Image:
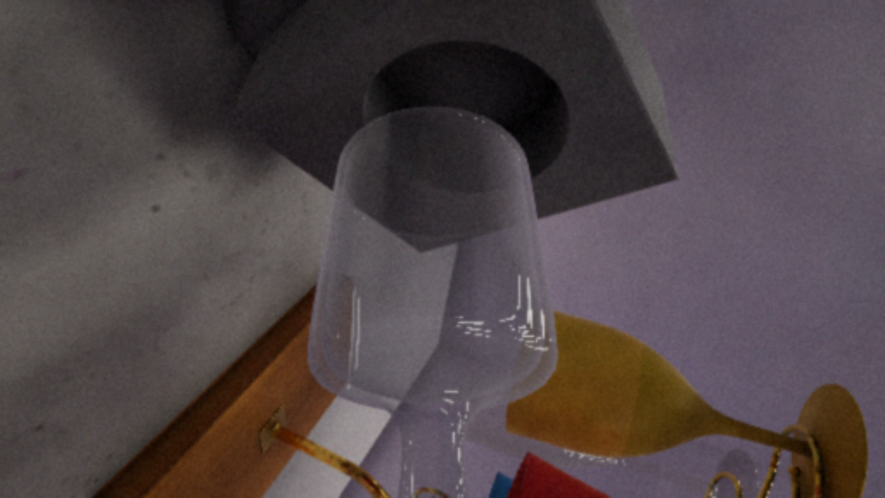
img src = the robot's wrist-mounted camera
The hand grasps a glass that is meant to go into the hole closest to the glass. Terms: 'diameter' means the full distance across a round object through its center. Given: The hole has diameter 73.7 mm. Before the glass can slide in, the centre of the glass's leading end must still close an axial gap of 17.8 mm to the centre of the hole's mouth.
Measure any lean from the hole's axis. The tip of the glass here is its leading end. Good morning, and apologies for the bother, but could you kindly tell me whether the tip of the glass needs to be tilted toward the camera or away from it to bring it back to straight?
Toward
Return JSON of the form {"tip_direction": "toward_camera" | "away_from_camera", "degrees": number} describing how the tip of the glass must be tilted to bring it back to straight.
{"tip_direction": "toward_camera", "degrees": 6.1}
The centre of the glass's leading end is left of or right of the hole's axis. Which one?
Left
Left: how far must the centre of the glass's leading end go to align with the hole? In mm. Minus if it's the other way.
-8.6
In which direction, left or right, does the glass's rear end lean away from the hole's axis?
Right
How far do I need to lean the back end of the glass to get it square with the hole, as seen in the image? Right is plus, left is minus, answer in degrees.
-6.2°
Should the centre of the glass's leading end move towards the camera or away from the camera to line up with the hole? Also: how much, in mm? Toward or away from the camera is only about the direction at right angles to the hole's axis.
Towards, 9.7 mm
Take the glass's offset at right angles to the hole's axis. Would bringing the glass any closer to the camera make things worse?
No
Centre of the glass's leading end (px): (433, 183)
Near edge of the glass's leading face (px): (439, 105)
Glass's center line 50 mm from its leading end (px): (433, 306)
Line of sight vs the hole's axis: 46.1°
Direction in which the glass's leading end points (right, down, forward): [-0.01, -0.82, 0.57]
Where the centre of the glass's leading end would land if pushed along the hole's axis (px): (439, 146)
